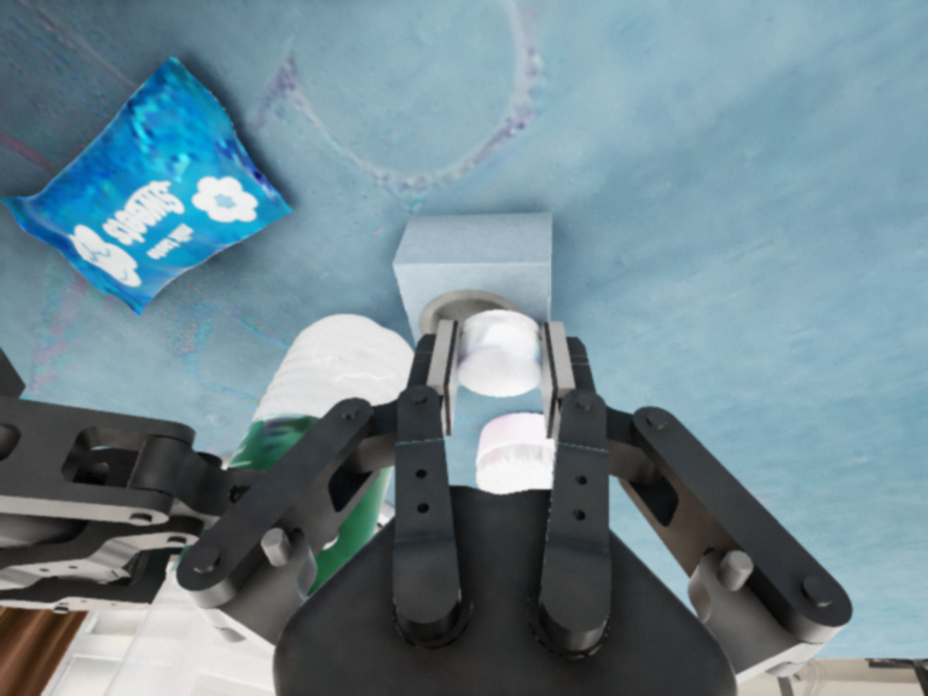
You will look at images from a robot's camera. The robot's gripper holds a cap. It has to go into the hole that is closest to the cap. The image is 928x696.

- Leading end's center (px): [500, 333]
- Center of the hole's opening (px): [475, 331]
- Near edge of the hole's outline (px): [479, 297]
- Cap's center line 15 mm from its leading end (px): [499, 367]
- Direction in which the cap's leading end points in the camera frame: [0.07, -0.80, 0.60]
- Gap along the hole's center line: 3.5 mm
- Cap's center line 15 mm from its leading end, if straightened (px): [496, 364]
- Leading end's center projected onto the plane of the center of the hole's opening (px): [501, 327]
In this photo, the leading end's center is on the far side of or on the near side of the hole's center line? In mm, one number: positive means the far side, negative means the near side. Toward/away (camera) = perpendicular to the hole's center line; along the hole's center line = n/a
-4.5
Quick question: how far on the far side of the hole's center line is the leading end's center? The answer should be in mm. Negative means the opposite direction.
-4.5
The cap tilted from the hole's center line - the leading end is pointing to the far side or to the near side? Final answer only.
Near side
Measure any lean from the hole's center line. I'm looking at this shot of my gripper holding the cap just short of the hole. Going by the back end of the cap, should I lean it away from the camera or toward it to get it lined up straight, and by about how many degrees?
Toward the camera, 4°
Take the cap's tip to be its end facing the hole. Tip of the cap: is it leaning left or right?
Left.
